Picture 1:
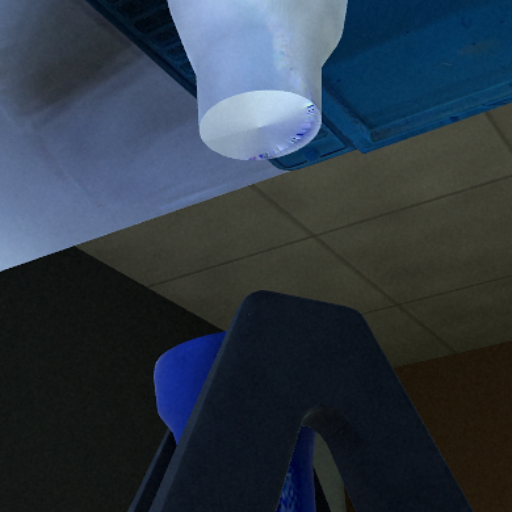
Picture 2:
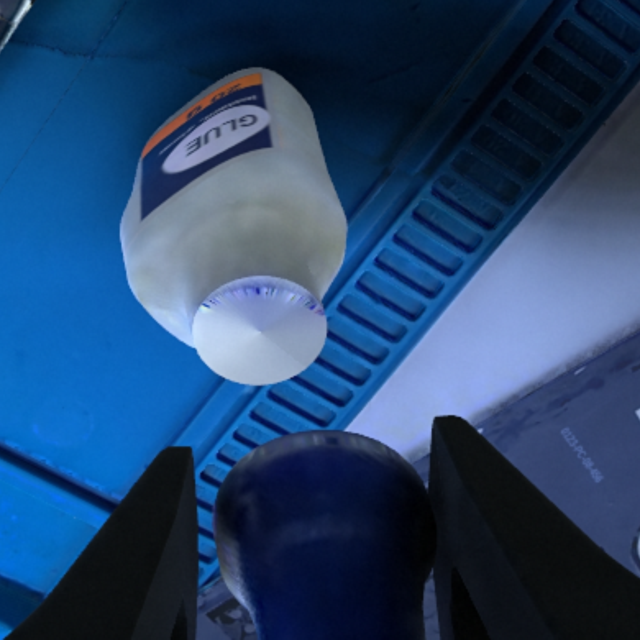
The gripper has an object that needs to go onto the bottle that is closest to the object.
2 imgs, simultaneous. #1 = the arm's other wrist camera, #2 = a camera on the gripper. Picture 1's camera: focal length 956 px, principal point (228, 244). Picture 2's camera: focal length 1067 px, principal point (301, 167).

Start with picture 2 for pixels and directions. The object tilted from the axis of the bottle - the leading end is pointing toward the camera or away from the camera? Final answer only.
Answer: Away
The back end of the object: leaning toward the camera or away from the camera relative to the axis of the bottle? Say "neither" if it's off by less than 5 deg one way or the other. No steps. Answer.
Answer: neither
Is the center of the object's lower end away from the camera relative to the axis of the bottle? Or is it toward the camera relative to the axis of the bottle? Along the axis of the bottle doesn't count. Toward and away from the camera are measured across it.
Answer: Away
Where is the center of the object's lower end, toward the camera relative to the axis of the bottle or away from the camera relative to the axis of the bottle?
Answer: Away
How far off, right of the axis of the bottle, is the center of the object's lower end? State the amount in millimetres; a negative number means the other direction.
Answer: 4.7
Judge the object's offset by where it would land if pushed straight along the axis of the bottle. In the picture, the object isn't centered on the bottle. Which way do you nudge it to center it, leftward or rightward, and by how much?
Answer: Leftward, 4.7 mm
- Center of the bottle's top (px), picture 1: (259, 127)
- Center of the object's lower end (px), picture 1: (240, 359)
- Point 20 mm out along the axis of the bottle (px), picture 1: (267, 256)
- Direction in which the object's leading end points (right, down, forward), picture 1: [-0.09, -0.90, 0.44]
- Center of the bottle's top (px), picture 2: (259, 333)
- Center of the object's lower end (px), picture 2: (320, 513)
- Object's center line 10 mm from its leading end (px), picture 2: (331, 578)
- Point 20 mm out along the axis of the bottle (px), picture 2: (267, 423)
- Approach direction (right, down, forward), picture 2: [-0.08, -0.38, 0.92]
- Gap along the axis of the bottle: 32.7 mm
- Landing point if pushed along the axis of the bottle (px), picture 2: (296, 347)
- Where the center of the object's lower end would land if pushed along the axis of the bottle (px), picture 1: (229, 142)
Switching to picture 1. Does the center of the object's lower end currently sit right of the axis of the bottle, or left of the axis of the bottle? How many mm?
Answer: Left, 4.3 mm
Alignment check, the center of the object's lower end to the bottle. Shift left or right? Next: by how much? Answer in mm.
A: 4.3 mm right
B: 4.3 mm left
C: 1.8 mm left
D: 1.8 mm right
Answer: A
